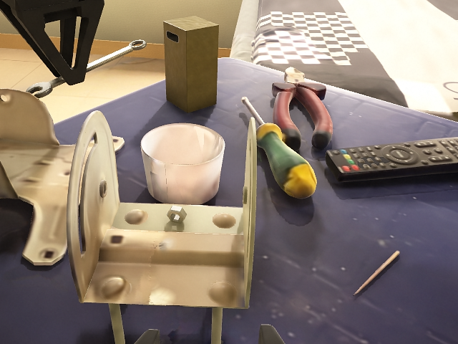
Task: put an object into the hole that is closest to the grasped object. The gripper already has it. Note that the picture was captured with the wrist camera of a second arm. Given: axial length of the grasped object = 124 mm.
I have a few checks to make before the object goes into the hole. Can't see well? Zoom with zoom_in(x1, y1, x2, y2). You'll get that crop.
zoom_in(60, 0, 190, 130)
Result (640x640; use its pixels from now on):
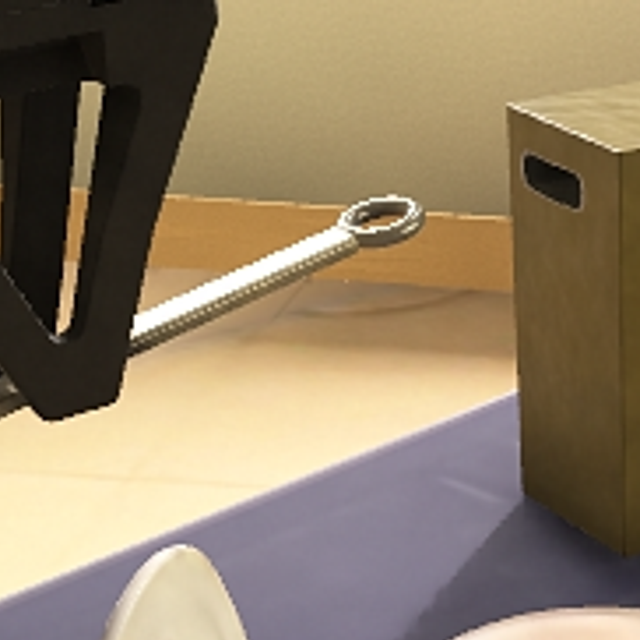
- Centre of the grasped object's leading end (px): (418, 205)
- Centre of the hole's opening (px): (552, 182)
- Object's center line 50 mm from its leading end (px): (204, 303)
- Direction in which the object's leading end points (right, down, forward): [0.73, -0.51, 0.45]
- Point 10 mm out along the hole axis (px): (512, 189)
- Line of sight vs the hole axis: 58 deg
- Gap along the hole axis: 32.3 mm
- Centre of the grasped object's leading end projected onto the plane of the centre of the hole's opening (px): (552, 181)
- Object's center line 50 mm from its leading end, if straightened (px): (187, 248)
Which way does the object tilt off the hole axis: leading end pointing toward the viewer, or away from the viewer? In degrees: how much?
Toward, 2 deg
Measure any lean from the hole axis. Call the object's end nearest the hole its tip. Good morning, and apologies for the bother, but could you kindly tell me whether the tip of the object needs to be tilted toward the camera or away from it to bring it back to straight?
Away
